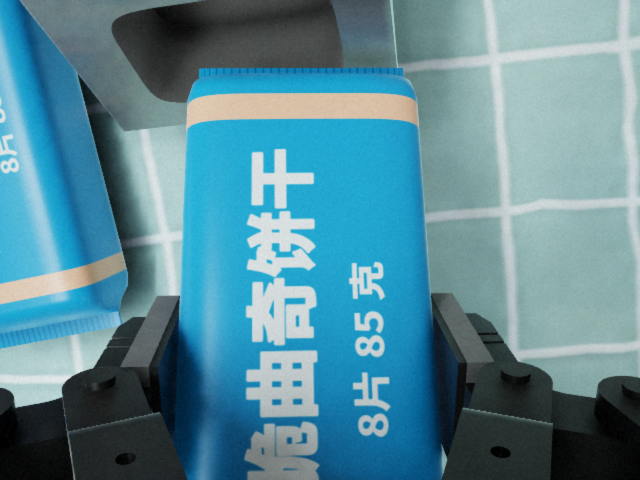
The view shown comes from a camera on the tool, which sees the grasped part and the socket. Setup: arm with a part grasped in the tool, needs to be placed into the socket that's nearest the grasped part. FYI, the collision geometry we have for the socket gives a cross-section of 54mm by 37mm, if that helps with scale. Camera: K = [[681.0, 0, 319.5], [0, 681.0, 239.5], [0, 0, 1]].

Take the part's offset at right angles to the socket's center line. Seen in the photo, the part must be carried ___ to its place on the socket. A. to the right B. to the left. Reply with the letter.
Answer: B

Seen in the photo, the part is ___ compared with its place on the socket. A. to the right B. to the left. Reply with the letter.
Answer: A

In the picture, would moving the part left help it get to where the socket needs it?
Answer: Yes

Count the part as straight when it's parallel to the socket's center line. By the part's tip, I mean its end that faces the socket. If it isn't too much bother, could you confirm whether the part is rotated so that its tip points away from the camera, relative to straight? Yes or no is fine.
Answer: No

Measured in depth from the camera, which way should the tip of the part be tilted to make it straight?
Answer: Away from the camera

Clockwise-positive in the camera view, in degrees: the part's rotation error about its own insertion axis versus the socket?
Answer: 11°
